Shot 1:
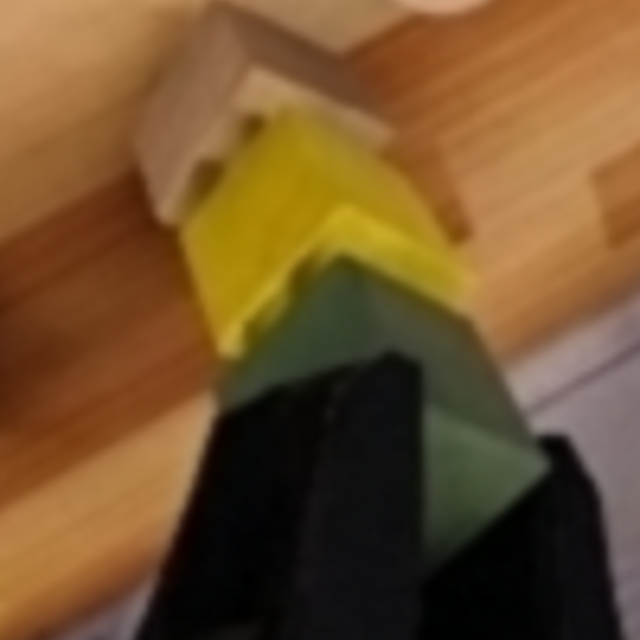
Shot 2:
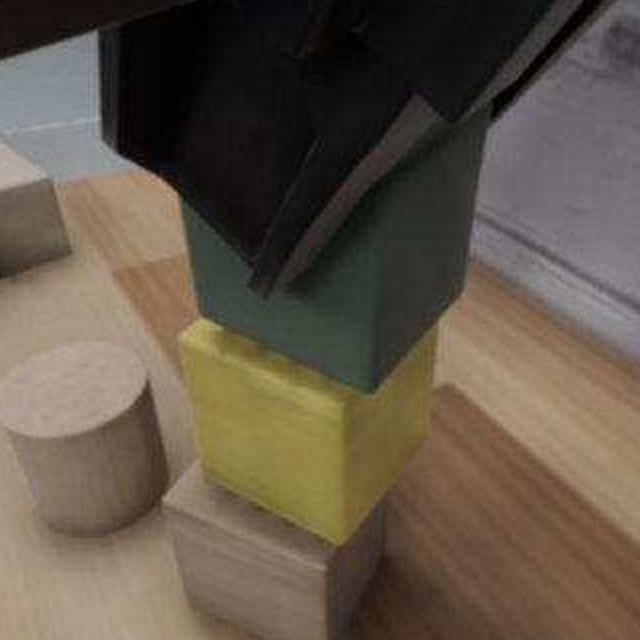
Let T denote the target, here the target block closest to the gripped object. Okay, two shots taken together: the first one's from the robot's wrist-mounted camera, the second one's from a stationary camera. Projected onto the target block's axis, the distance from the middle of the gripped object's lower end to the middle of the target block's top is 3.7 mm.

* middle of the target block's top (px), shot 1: [353, 316]
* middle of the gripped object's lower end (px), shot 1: [345, 352]
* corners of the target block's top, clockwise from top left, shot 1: [344, 204], [479, 278], [360, 410], [215, 358]
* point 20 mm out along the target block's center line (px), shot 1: [405, 416]
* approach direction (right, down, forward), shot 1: [-0.39, -0.55, 0.74]
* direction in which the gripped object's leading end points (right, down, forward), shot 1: [-0.31, -0.58, 0.76]
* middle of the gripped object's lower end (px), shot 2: [334, 302]
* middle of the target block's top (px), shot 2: [312, 316]
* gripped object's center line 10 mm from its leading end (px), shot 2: [335, 239]
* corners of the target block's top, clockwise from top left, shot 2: [172, 333], [291, 252], [444, 300], [342, 405]
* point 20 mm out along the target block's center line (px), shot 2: [307, 184]
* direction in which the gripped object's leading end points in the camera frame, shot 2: [-0.02, 0.75, 0.67]
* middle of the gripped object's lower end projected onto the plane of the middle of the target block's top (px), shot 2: [334, 324]
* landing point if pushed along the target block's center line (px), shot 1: [336, 335]

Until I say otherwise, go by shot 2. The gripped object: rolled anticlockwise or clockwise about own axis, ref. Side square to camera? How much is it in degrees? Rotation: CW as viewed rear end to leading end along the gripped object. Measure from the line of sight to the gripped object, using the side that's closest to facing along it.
33.6° clockwise

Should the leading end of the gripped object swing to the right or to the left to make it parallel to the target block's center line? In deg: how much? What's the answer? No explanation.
1.4° right

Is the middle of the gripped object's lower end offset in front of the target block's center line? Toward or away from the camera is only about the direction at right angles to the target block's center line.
yes

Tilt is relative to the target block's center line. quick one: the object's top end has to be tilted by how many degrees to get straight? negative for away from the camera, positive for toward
-4.5°

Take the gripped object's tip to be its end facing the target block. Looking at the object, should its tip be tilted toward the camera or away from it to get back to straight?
toward

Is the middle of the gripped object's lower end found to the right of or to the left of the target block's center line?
right

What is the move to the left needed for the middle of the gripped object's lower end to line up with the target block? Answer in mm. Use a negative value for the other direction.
3.1

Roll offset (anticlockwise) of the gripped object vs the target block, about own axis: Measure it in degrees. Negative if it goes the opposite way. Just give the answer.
-0.8
